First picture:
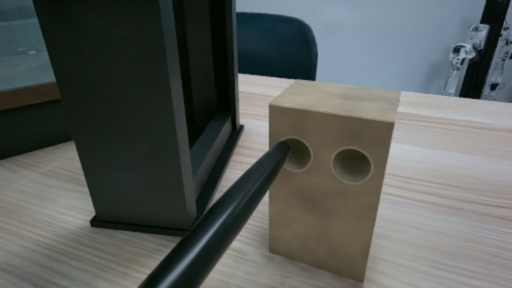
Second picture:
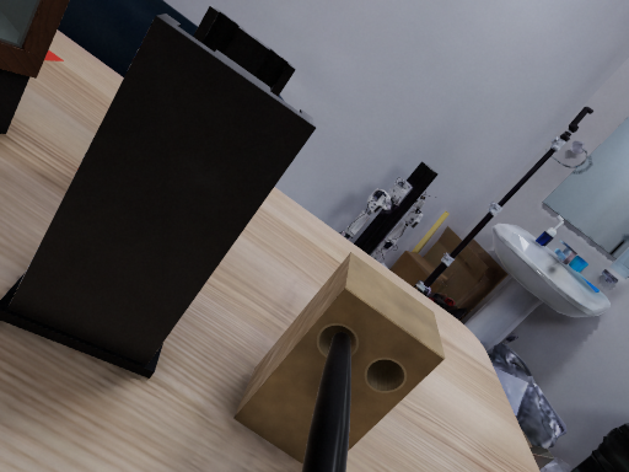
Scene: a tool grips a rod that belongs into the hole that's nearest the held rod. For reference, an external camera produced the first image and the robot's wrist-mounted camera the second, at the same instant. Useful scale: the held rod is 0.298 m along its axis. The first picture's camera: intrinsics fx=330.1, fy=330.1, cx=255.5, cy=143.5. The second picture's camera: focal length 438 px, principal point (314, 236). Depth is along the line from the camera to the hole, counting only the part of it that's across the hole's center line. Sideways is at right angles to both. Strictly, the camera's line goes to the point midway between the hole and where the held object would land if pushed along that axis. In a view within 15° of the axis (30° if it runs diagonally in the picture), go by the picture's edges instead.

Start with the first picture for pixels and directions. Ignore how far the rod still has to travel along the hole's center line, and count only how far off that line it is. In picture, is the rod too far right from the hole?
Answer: No
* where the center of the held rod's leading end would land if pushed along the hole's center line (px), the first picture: (290, 140)
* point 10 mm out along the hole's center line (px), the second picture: (335, 356)
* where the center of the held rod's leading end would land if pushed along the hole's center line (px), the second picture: (342, 329)
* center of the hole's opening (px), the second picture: (337, 342)
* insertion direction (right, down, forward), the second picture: [0.13, -0.33, 0.93]
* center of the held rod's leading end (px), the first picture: (285, 146)

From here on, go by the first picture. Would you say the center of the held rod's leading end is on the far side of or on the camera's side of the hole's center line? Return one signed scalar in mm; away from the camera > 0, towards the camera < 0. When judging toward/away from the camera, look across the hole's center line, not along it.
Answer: -4.6
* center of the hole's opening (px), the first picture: (293, 154)
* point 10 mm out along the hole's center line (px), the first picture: (286, 165)
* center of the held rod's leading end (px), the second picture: (341, 337)
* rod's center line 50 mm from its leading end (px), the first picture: (227, 218)
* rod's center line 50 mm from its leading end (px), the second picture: (328, 431)
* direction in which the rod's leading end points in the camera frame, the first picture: [0.42, -0.42, 0.80]

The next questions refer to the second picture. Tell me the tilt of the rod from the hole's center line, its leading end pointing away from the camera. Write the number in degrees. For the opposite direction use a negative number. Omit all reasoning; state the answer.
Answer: 0
